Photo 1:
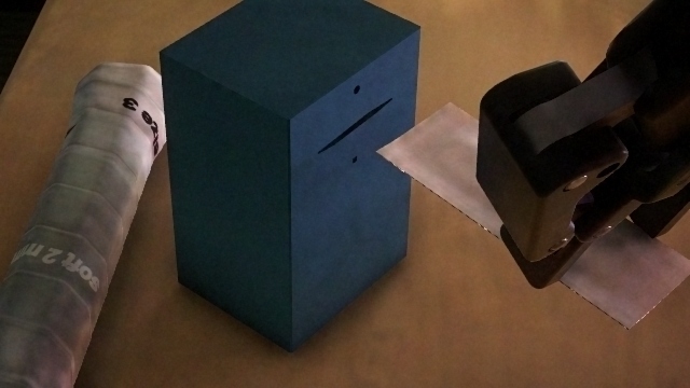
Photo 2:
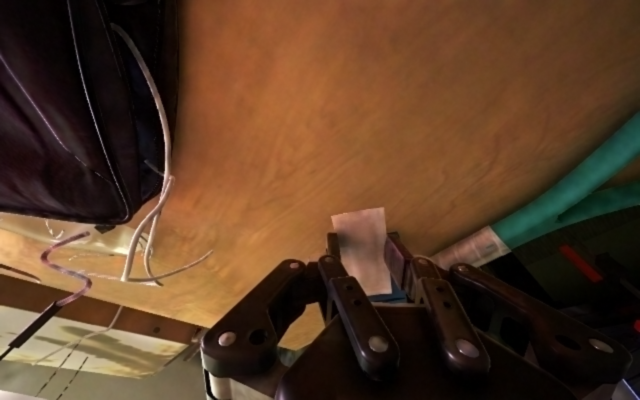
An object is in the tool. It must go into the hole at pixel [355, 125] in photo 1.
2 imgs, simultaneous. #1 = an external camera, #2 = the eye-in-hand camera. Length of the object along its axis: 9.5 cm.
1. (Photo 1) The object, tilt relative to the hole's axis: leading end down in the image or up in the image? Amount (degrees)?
up, 7°
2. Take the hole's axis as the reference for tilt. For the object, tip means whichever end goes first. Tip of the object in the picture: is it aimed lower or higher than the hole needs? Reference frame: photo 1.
higher
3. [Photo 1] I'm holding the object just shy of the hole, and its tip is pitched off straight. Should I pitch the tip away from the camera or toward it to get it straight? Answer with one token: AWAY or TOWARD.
AWAY
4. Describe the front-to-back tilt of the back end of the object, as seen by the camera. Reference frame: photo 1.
Leaning away from the camera
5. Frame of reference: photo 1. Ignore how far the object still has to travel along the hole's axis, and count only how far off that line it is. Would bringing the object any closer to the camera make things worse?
No
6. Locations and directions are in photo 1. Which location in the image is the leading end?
(413, 127)
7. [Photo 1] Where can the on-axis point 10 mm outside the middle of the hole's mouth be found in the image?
(380, 138)
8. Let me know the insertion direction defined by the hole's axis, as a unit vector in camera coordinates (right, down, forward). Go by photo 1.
[-0.77, -0.42, 0.48]
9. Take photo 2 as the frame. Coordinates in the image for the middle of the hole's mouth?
(385, 300)
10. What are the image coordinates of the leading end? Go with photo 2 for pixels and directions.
(371, 295)
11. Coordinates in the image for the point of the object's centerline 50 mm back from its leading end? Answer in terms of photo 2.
(365, 257)
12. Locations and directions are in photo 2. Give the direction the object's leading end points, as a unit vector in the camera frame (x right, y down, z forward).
[0.22, 0.82, 0.53]
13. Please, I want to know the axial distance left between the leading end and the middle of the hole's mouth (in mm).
14.2 mm
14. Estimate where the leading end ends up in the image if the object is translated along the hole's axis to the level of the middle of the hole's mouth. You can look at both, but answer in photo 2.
(373, 302)
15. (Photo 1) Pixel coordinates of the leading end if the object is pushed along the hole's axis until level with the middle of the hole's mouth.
(378, 109)
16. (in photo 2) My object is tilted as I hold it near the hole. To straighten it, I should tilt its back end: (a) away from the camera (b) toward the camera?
b
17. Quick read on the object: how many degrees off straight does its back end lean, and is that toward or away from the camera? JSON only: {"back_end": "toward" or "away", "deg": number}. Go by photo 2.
{"back_end": "away", "deg": 6}
